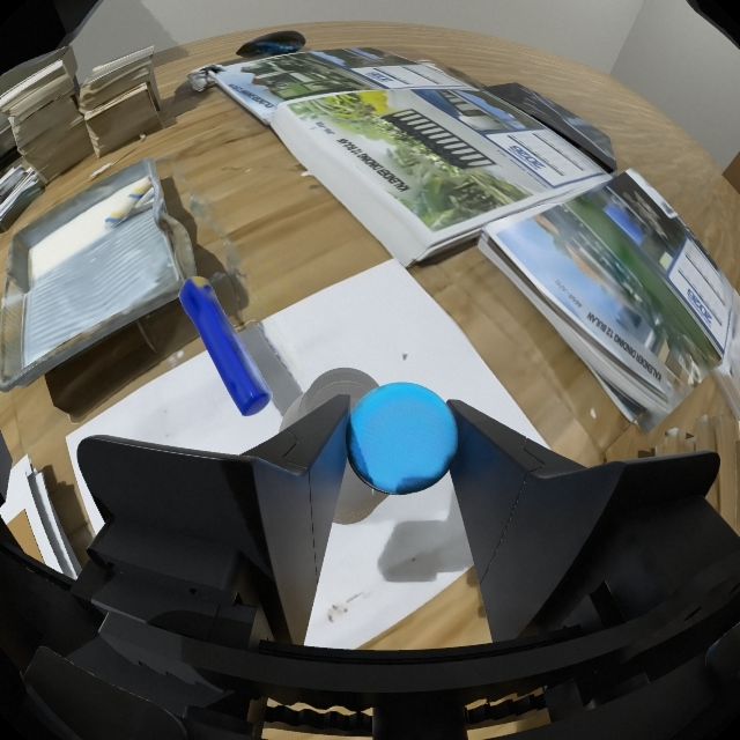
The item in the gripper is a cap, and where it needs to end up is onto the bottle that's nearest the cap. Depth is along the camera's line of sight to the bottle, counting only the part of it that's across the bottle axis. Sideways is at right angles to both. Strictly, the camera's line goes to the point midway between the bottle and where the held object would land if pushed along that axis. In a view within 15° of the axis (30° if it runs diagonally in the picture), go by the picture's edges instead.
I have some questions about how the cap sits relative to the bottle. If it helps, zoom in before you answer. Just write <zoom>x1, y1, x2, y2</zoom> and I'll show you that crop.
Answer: <zoom>200, 330, 520, 650</zoom>
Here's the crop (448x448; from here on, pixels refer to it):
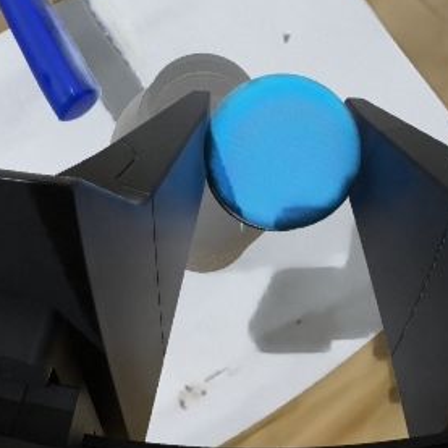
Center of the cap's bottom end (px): [275, 160]
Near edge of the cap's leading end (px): [249, 227]
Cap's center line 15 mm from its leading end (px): [285, 149]
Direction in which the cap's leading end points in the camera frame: [-0.05, 0.34, 0.94]
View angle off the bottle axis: 19 degrees
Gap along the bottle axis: 0.003 m
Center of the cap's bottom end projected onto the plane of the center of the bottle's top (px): [273, 162]

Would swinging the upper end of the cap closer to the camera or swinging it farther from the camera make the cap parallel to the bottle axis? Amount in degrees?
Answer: Farther, 6 degrees

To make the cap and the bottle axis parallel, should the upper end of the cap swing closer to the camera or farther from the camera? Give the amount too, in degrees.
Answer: Farther, 6 degrees

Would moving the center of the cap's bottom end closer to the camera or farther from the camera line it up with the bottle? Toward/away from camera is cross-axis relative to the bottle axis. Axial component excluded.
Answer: Farther

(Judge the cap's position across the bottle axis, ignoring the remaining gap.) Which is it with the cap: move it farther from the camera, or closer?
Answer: Move it farther from the camera, 7 mm.
